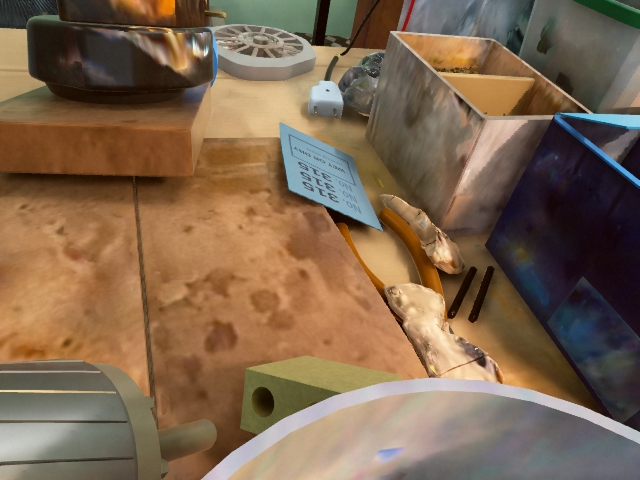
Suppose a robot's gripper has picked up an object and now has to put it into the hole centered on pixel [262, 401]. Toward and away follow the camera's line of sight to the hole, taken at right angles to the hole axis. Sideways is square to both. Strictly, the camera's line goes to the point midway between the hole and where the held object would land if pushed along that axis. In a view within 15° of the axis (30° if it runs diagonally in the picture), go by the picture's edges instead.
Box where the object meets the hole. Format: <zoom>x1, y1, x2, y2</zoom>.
<zoom>100, 270, 310, 480</zoom>
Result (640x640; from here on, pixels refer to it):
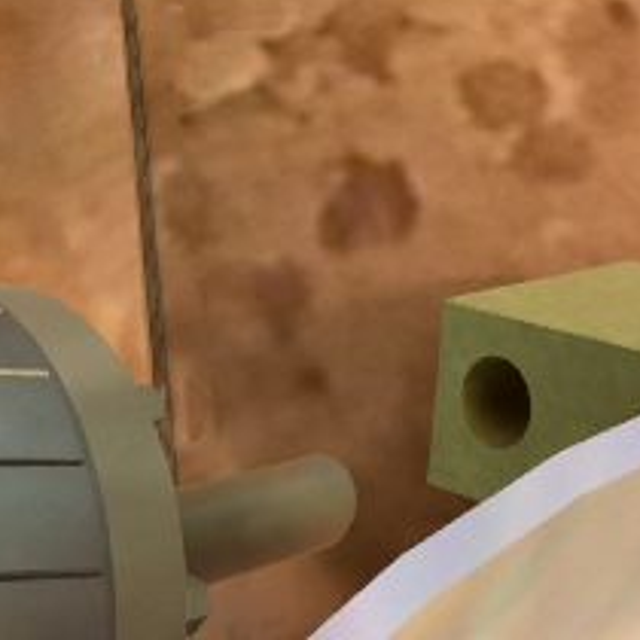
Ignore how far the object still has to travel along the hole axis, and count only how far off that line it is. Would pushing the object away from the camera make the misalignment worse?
Yes
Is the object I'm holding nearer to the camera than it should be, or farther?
It's farther than it should be.
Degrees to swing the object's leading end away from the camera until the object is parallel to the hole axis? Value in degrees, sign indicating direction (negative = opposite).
-3
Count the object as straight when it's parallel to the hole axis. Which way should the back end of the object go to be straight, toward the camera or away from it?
Away from the camera, by 3°.
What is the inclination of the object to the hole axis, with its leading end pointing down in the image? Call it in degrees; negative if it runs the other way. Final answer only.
3
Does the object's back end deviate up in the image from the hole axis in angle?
yes
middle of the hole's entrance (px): (495, 402)
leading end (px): (328, 498)
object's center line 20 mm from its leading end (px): (146, 548)
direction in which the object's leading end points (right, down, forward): [0.51, 0.17, 0.85]
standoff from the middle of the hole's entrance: 18.3 mm
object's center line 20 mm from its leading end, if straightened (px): (139, 564)
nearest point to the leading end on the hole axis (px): (364, 443)
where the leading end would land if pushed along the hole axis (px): (462, 451)
